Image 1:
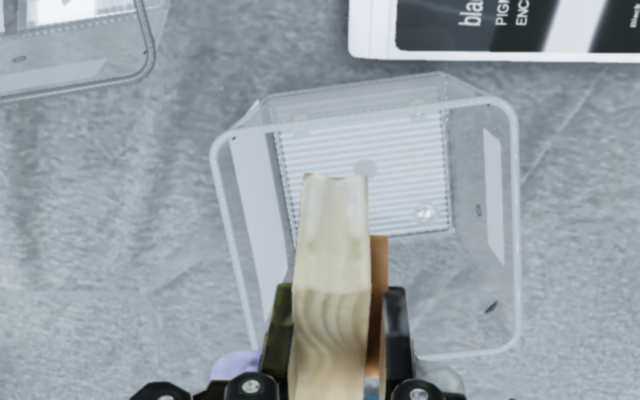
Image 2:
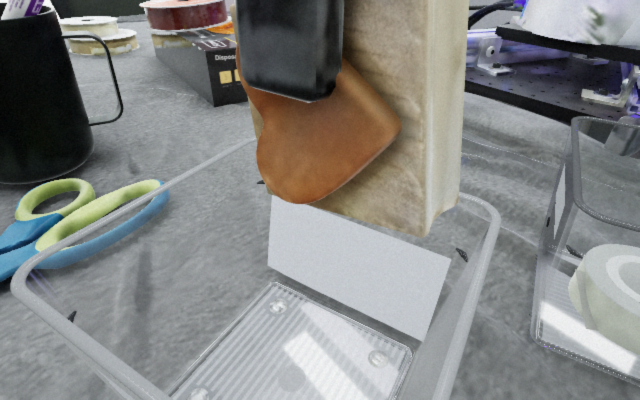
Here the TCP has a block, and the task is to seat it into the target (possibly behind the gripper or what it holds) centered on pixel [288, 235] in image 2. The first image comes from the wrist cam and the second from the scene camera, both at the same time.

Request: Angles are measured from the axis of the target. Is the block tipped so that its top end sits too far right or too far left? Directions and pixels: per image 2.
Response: left
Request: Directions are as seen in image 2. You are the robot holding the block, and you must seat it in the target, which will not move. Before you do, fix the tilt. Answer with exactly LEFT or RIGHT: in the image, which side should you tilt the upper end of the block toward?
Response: RIGHT
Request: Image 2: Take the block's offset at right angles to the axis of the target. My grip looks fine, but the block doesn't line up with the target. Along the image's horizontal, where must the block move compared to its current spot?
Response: To the left of it.
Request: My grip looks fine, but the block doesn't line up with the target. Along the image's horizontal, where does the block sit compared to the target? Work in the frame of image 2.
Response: To the right of it.
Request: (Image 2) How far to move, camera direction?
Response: 4.7 mm toward the camera.
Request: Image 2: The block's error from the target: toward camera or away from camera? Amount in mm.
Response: Away from camera, 4.7 mm.
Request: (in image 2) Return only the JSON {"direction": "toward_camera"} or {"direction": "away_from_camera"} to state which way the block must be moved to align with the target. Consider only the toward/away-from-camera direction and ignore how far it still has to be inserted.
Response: {"direction": "toward_camera"}
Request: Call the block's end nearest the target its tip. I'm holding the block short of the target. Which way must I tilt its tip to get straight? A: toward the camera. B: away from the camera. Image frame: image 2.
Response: B
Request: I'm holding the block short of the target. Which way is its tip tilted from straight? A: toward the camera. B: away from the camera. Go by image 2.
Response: A
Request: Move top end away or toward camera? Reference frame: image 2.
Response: toward
